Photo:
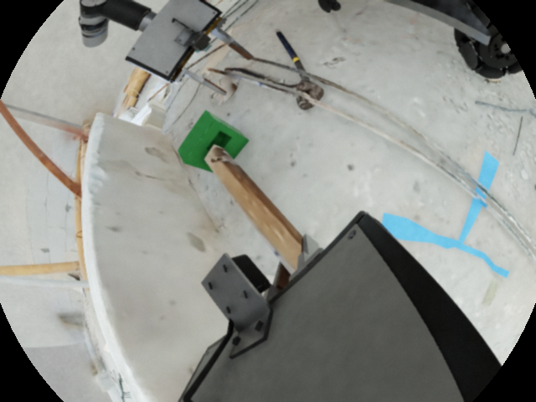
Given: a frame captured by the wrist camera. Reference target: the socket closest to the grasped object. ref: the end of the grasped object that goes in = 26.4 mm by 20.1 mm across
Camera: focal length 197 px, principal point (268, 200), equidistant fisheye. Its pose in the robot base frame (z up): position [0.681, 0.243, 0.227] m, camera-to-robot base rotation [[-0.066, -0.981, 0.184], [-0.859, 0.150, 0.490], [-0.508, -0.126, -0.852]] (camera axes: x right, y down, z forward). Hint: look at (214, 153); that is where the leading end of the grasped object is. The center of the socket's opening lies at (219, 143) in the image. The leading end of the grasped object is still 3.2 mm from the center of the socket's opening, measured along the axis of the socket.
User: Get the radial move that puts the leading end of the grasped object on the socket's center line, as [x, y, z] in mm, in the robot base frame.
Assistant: [10.1, -13.4, 1.4]
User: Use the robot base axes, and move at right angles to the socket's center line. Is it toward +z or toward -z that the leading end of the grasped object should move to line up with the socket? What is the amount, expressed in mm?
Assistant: +z, 1.4 mm
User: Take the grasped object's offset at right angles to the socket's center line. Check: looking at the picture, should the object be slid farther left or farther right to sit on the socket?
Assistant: Farther right
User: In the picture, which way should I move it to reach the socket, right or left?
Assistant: right
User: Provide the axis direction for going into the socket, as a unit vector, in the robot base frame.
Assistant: [0.80, 0.60, 0.00]
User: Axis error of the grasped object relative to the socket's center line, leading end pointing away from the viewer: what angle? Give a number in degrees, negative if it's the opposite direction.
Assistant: 3
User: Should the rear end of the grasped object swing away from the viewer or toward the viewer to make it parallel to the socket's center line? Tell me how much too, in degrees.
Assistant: Away, 3°
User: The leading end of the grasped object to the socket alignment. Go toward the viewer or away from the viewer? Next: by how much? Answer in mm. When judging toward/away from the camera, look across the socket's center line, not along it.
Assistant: Toward, 7.3 mm
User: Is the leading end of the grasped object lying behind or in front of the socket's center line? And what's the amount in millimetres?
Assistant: Behind, 7.3 mm
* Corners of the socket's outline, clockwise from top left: (219, 130), (232, 137), (218, 154), (206, 149)
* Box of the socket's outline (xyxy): [206, 130, 232, 154]
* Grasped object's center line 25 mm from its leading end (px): (221, 163)
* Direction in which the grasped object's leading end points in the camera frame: [-0.56, -0.67, 0.49]
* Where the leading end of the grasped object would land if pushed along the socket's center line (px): (213, 152)
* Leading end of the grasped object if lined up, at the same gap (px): (220, 144)
